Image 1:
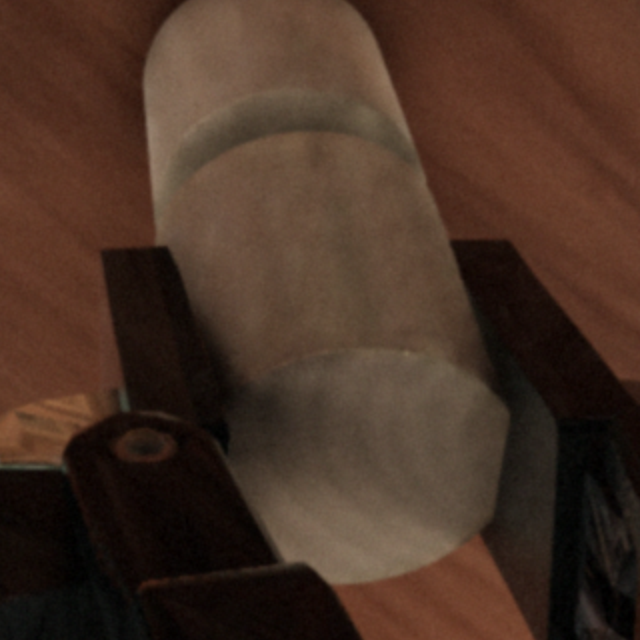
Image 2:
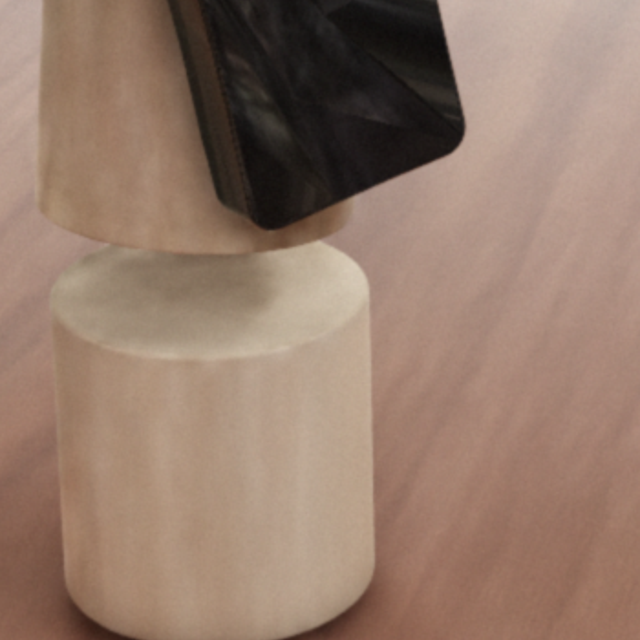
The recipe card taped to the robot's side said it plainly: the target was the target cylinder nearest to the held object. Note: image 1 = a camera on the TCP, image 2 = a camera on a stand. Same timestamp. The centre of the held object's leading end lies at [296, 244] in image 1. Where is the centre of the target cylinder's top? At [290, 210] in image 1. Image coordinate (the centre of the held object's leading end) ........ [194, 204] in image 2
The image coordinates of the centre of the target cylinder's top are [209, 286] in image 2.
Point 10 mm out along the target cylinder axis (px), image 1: [302, 264]

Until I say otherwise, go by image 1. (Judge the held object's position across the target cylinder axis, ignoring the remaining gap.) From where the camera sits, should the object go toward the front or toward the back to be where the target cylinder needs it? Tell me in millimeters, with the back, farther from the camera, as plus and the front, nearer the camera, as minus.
+1.6 mm
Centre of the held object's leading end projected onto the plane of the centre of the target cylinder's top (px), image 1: [286, 198]
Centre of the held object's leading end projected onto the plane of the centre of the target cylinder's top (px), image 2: [197, 292]
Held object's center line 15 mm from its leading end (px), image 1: [323, 348]

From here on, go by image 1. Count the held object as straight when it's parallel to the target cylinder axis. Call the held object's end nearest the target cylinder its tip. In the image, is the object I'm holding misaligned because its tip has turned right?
No

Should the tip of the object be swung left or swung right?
It should be swung right.
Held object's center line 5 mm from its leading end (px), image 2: [197, 150]
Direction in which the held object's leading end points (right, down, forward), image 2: [-0.06, 0.97, 0.25]
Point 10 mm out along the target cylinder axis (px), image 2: [206, 184]

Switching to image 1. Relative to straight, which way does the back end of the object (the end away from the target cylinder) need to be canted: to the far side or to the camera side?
Camera side

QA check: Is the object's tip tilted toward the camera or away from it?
The tip is tilted 6° toward the camera.
